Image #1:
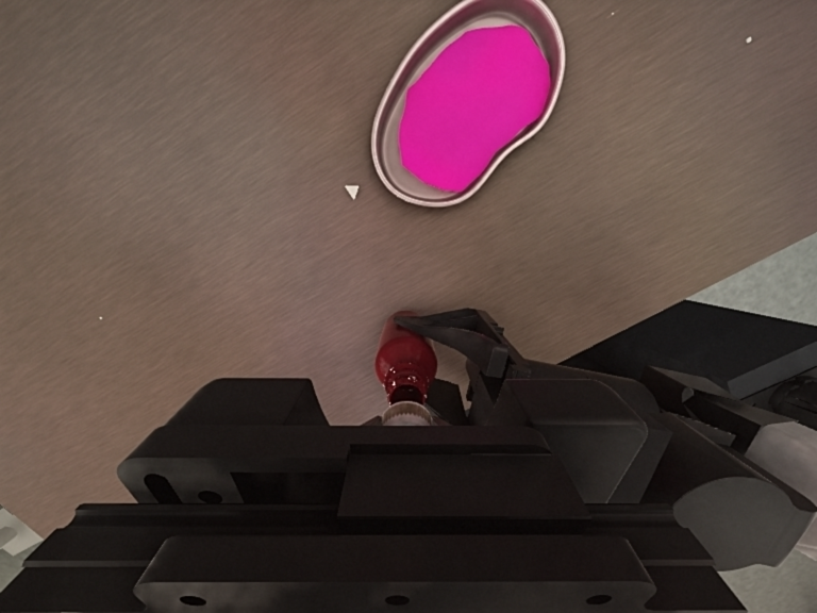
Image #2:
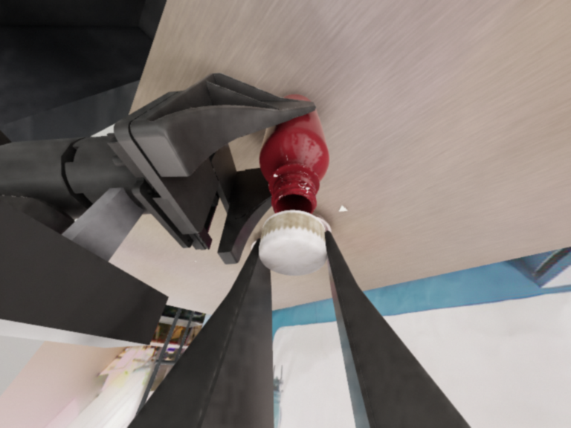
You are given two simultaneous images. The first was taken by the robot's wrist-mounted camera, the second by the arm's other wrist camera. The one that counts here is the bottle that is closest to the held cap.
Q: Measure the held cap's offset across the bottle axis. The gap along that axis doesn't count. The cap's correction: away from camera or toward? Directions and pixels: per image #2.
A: Away from the camera.
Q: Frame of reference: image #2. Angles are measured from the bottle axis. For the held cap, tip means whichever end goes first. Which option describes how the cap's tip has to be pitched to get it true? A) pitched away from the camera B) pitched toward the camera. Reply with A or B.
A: B
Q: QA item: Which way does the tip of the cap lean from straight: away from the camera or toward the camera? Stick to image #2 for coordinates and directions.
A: The tip leans 5° away from the camera.
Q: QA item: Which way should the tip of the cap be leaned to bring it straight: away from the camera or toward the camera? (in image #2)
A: The tip should be leaned 5° toward the camera.
